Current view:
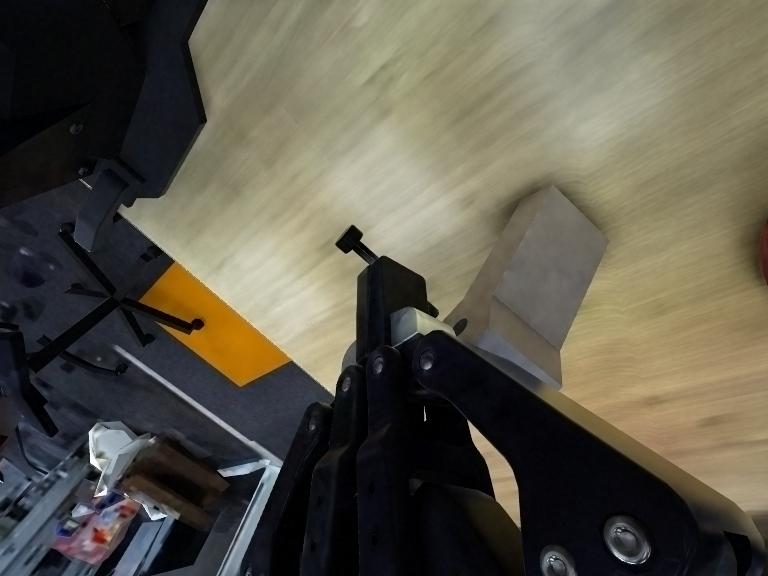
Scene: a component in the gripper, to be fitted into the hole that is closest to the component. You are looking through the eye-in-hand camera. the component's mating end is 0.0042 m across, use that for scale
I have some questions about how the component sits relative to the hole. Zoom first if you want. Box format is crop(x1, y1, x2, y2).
crop(390, 270, 490, 370)
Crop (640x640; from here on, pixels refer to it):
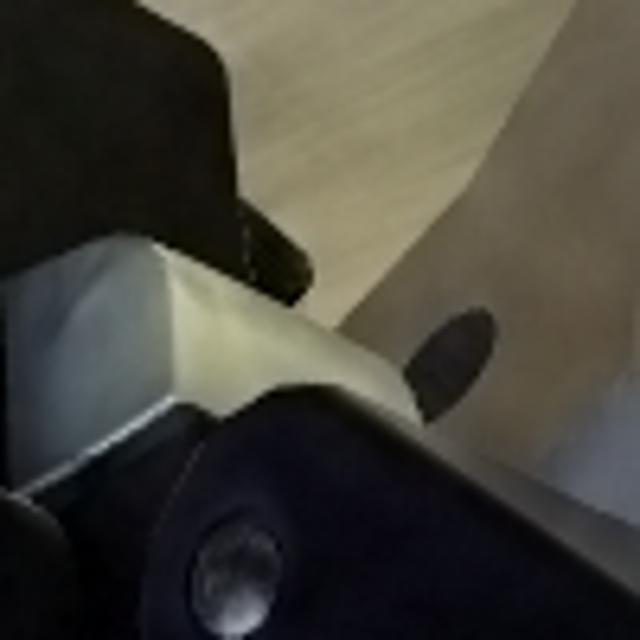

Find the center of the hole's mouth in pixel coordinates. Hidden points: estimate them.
(443, 368)

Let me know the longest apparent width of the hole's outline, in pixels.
145

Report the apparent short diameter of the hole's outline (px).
65

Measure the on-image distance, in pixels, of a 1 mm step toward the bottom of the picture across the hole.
15.8

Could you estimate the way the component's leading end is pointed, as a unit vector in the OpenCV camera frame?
[0.73, 0.63, 0.26]

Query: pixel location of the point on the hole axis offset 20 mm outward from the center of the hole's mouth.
(208, 182)

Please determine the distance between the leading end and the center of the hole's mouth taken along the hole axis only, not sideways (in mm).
13.1

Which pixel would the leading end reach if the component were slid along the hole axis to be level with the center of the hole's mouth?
(452, 413)

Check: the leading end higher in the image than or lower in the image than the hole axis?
lower

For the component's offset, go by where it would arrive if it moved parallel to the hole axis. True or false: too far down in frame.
True

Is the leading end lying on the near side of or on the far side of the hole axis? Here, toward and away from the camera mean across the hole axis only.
near side

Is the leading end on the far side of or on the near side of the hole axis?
near side

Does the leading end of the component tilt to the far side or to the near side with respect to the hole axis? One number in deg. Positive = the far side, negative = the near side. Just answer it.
2

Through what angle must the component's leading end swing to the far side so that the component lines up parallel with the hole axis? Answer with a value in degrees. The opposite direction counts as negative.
-2
